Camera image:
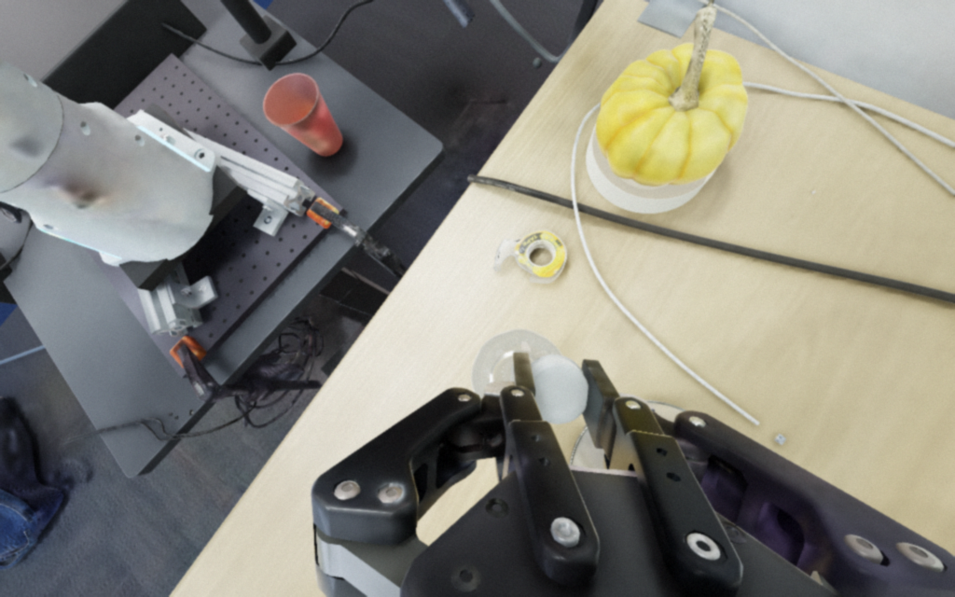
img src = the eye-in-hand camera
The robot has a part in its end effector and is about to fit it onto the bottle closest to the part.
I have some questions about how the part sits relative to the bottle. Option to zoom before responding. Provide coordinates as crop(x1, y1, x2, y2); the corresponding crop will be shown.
crop(460, 260, 670, 470)
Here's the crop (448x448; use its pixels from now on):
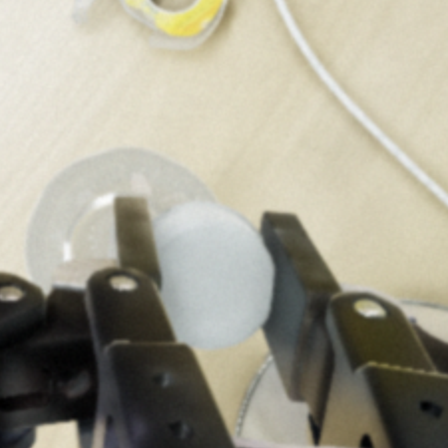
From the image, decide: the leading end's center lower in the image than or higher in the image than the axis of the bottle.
lower
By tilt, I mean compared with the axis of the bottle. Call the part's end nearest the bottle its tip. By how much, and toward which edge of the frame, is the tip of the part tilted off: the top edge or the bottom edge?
14° toward the top edge
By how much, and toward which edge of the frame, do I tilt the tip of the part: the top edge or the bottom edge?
14° toward the bottom edge
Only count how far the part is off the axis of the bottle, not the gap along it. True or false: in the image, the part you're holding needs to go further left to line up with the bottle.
True
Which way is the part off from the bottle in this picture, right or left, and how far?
Right, 17.5 mm
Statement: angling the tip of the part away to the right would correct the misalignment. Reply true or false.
true
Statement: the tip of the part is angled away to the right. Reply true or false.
false
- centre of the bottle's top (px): [122, 253]
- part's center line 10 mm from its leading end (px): [208, 282]
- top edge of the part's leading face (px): [200, 200]
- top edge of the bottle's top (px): [121, 201]
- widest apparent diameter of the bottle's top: 104 px
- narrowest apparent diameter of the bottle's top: 100 px
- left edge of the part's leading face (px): [132, 268]
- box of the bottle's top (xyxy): [72, 202, 173, 306]
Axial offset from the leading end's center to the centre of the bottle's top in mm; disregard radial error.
Can't tell exactly when looking along the axis: probably 17 to 37 mm. A side view would help.
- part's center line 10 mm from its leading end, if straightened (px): [204, 269]
